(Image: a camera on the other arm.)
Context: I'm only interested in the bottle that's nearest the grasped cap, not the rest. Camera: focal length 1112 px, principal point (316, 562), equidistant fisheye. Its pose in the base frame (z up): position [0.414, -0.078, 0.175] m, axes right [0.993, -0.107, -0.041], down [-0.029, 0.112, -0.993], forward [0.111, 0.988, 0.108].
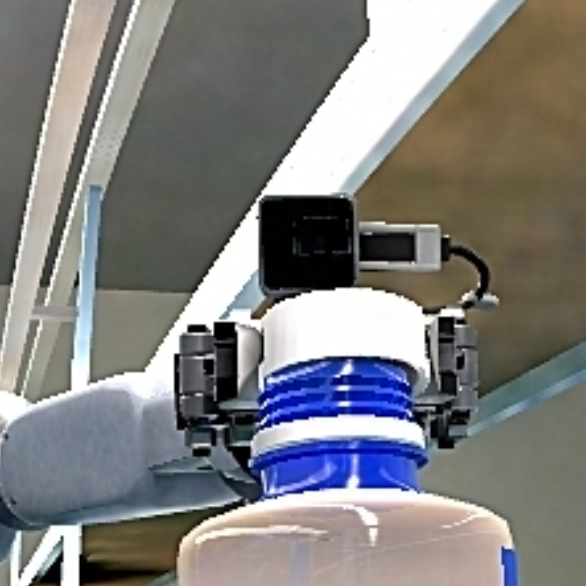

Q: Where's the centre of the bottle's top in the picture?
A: (334, 380)
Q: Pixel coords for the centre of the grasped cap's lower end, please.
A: (345, 386)
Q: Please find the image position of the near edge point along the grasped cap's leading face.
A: (343, 355)
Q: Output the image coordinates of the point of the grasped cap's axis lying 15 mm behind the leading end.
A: (341, 322)
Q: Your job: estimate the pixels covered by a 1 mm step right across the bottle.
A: 4.9
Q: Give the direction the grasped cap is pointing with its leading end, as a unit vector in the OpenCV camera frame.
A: [0.04, 0.98, -0.18]
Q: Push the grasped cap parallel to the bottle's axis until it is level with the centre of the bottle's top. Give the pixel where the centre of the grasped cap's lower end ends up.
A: (345, 394)
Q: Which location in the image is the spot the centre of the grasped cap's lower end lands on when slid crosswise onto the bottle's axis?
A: (334, 371)
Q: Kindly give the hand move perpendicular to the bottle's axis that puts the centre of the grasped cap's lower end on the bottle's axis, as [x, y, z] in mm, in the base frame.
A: [-3.8, -11.7, 0.0]
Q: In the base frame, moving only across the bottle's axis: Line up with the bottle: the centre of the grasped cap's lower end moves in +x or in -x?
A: -x
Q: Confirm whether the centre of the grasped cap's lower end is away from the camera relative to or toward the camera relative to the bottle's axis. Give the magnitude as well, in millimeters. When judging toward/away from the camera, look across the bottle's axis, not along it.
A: Away, 12.1 mm
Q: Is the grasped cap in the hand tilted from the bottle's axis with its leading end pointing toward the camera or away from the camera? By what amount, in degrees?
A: Toward, 4°
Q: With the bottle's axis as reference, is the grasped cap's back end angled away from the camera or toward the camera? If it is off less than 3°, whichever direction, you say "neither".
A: Away
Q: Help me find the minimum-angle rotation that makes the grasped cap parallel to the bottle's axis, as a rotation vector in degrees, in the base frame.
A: [4, 0, 0]
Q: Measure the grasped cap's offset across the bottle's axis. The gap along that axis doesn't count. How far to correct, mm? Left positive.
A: 2.1 mm
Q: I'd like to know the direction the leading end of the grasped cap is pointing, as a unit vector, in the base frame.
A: [-0.01, -0.07, -1.00]
